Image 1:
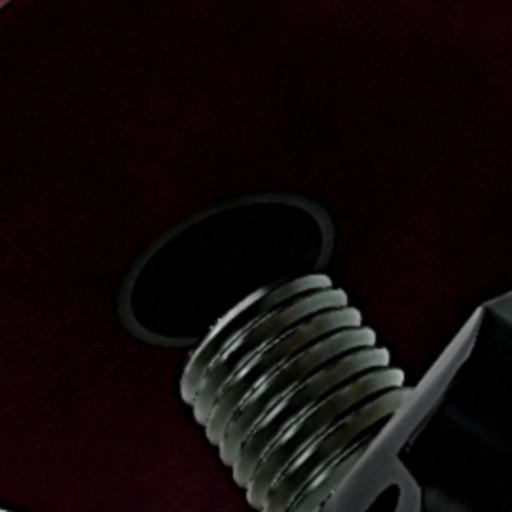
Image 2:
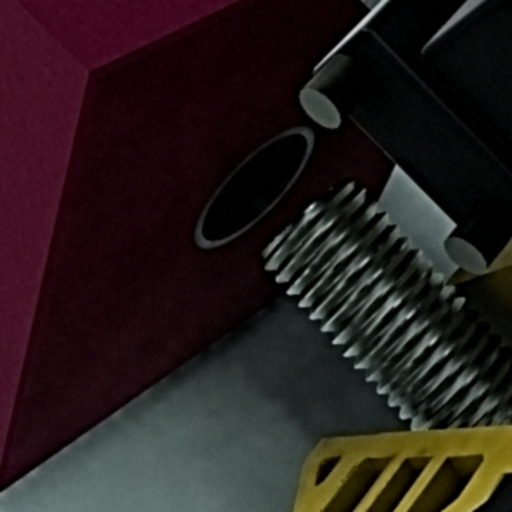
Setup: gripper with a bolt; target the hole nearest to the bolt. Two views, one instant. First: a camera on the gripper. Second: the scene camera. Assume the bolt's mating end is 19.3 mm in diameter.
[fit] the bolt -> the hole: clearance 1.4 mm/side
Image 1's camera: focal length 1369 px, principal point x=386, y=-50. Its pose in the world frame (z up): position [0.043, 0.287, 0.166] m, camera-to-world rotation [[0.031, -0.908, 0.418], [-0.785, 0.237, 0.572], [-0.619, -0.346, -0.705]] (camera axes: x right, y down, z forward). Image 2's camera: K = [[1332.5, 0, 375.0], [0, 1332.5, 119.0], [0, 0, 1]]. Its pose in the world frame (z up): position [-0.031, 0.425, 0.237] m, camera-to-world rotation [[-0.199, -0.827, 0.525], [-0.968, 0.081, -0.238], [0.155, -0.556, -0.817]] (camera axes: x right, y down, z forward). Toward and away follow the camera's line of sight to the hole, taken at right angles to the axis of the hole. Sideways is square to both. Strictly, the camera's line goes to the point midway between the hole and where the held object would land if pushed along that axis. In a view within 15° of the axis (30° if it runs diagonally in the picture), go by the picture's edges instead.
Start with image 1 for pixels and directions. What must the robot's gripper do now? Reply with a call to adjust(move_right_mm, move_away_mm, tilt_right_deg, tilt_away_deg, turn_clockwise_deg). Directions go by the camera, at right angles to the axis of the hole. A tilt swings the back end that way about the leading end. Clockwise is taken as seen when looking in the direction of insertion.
adjust(0.2, 2.6, -10, -11, 0)
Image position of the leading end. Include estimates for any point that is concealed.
x=251, y=327
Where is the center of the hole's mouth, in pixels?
x=229, y=272
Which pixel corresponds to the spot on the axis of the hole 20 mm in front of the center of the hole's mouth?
x=296, y=428
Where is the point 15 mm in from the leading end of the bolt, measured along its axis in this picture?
x=333, y=447
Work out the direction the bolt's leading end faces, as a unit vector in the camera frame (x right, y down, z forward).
[-0.59, -0.65, 0.48]
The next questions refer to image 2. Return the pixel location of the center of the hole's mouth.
x=255, y=188
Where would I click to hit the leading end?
x=303, y=214
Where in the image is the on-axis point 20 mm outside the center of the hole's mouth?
x=346, y=275
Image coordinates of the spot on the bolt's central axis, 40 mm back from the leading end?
x=483, y=411
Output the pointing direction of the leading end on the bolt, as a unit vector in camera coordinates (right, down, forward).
[-0.68, -0.73, 0.06]
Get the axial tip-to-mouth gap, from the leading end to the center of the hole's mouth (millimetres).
9.0 mm
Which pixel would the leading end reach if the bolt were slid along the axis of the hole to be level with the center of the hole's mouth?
x=263, y=175
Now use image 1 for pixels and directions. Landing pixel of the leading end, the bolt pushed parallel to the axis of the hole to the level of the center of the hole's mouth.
x=222, y=260
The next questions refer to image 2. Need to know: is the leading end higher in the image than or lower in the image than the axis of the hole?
Higher
